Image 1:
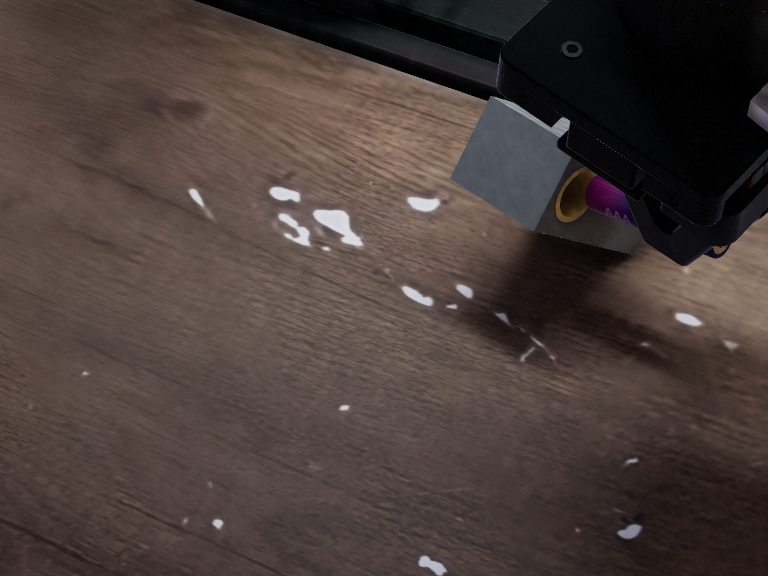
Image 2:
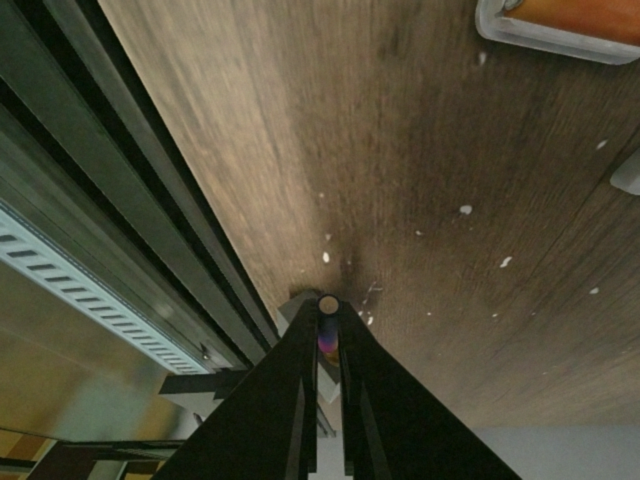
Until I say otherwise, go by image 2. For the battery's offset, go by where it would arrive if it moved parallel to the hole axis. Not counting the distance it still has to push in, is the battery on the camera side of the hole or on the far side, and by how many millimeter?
On the far side, 0.8 mm.
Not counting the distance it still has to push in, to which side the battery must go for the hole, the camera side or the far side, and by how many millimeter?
To the camera side, 0.8 mm.
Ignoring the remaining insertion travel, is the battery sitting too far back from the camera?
Yes.
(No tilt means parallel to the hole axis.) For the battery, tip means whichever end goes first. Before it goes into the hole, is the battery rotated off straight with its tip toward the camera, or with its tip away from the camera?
It's rotated with its tip away from the camera.
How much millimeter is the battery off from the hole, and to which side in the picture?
6.0 mm to the left
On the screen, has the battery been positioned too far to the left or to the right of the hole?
It has been positioned too far to the left.
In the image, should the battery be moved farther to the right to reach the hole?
Yes
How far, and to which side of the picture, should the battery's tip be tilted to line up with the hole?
3.5° to the left
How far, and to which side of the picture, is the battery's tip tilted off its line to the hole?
3.5° to the right
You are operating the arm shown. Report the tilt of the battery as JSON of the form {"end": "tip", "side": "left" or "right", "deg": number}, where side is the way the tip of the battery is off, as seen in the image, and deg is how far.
{"end": "tip", "side": "right", "deg": 3.5}
